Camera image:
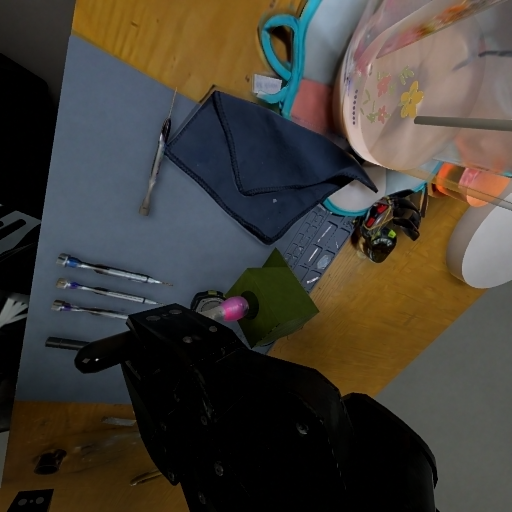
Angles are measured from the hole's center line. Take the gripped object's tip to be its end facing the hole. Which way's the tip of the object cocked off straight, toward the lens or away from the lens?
Away
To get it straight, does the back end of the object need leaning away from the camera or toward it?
Away from the camera
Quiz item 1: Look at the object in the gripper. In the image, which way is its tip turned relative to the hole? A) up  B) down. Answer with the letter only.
A
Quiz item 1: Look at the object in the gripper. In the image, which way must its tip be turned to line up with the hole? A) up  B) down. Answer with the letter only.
B
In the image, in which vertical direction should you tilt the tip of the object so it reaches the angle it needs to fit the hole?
Down
